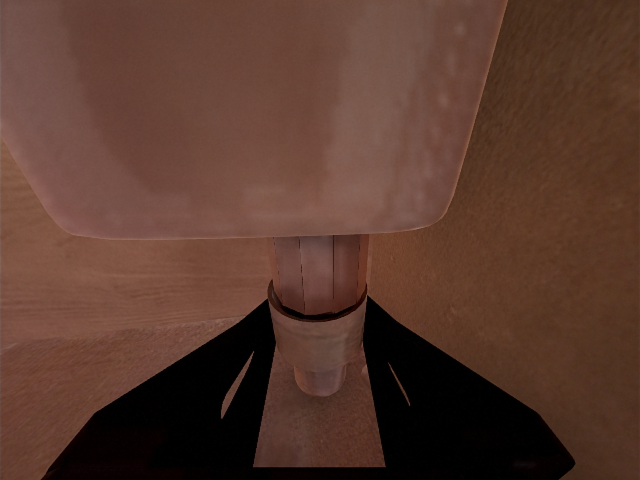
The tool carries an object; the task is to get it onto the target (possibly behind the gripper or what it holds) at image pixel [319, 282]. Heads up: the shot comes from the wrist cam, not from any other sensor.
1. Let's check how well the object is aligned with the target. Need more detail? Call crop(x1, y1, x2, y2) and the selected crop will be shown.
crop(210, 230, 390, 410)
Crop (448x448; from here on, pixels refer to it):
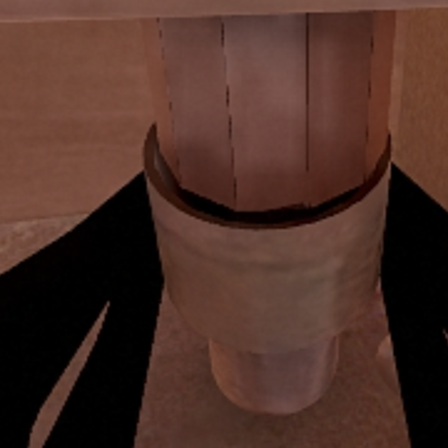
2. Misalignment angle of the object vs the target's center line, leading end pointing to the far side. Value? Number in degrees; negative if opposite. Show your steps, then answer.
Leading end at x=267, y=133
50 mm back along its center line: x=272, y=305
If it were straight, that would be at x=275, y=314
The difference has a component of 8.4 px to the far side
At about 4.07 px/mm, that's 8.4 / 4.07 = 2.1 mm
Its tail end leans asin(2.1 / 50) = 2° that way, so its leading end points to the near side
=> -2
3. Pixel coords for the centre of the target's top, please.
x=272, y=130
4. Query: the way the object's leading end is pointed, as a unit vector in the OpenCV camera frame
[-0.02, -0.89, -0.46]
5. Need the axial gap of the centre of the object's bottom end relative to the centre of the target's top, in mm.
2.0
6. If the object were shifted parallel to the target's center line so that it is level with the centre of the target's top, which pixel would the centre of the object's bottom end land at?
x=267, y=125
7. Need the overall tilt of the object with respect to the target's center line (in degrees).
2
